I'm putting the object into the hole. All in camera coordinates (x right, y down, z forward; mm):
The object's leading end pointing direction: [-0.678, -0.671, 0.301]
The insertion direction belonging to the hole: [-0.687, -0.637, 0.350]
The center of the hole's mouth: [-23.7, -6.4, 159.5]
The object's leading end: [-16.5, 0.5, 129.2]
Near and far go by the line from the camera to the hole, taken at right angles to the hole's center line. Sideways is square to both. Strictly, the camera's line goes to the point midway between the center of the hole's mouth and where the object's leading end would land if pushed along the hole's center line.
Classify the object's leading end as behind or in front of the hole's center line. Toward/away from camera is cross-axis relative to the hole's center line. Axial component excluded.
in front
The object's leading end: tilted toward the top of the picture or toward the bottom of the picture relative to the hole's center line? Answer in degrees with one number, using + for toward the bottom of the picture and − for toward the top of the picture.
-1
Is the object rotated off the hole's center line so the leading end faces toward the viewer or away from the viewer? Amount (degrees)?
toward, 3°
